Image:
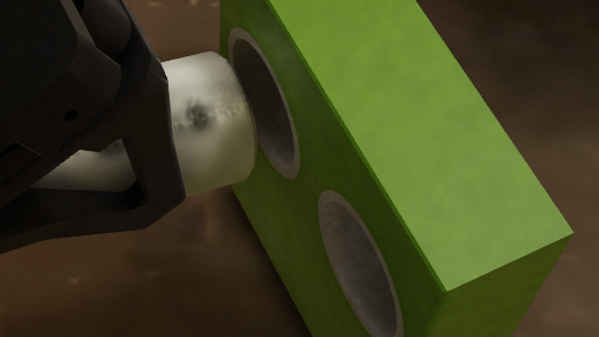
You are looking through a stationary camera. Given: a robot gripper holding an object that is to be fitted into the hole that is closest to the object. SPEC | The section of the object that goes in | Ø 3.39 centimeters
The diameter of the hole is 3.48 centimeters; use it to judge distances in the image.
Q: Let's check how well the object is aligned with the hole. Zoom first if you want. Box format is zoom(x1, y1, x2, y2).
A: zoom(70, 0, 400, 330)
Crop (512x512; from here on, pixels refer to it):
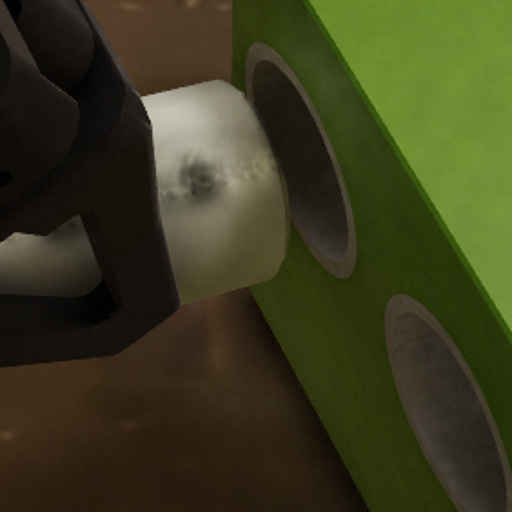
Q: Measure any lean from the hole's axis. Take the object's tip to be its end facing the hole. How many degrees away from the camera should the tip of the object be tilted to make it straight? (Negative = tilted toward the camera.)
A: -8°
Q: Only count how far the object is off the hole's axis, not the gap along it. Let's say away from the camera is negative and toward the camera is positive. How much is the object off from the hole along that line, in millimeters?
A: -7.2 mm
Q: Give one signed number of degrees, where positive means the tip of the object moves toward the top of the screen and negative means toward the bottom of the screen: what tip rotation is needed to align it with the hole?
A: 6
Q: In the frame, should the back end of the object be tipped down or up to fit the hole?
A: down
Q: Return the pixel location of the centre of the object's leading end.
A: x=247, y=179
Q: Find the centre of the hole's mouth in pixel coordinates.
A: x=298, y=161
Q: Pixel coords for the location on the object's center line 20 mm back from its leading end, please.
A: x=134, y=208
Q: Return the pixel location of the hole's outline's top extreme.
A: x=259, y=60
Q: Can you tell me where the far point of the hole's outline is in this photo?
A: x=273, y=171
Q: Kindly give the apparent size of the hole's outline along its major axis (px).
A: 215
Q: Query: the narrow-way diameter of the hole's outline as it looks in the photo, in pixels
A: 58
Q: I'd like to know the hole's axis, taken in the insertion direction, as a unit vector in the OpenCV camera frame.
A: [0.89, -0.37, 0.28]
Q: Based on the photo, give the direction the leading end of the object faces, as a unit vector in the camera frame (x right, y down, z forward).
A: [0.87, -0.25, 0.42]
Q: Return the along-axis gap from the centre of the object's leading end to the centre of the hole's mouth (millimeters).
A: 7.2
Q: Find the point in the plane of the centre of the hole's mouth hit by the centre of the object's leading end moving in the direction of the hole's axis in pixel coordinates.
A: x=286, y=163
